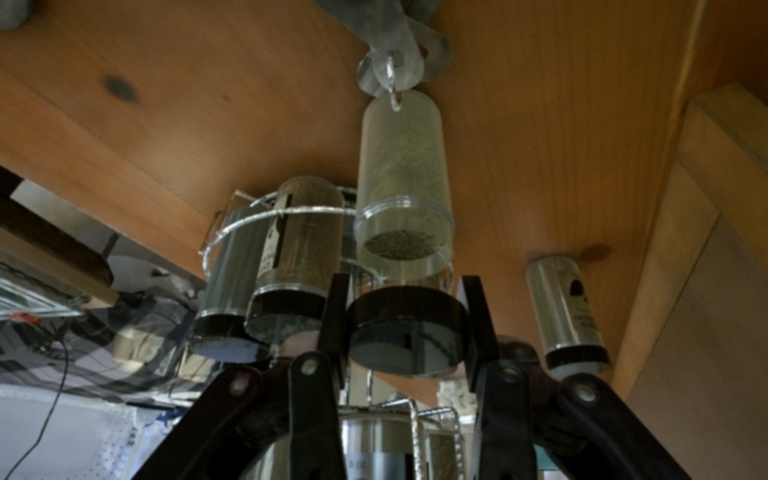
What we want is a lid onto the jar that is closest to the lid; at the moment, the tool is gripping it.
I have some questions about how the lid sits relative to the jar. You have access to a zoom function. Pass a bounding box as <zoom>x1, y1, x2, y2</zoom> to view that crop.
<zoom>290, 200, 500, 410</zoom>
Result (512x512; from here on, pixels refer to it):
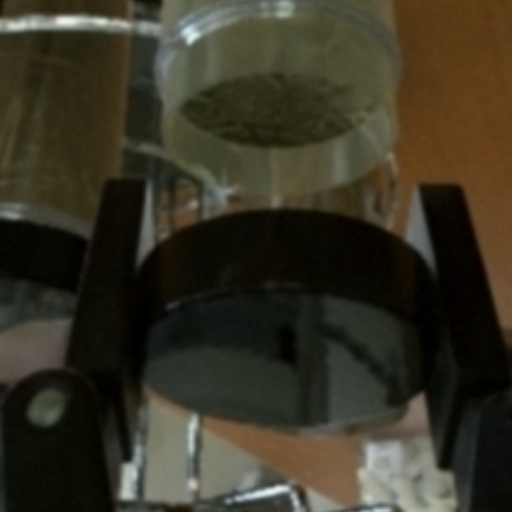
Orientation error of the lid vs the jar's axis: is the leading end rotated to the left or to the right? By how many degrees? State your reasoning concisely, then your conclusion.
Leading end at (283, 291)
10 mm back along its center line: (283, 353)
If it were straight, that would be at (285, 356)
The difference has a component of 1.0 px to the left
At about 6.89 px/mm, that's 1.0 / 6.89 = 0.1 mm
Its rear end leans asin(0.1 / 10) = 1° that way, so its leading end points to the right
Answer: Right, 1°
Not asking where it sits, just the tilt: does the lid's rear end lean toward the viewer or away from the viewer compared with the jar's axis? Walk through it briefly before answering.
If it were straight, the lid would be seen about 67° from end-on
It's seen about 60° from end-on
Its rear end leans 67 - 60 = 7° toward the viewer, so its leading end points away from the viewer
Answer: Toward
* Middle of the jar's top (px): (279, 138)
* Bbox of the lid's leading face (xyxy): [136, 206, 433, 357]
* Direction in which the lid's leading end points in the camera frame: [0.04, -0.74, 0.67]
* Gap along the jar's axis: 27.6 mm
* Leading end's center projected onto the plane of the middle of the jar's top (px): (280, 138)
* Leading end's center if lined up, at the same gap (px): (282, 291)
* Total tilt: 7°
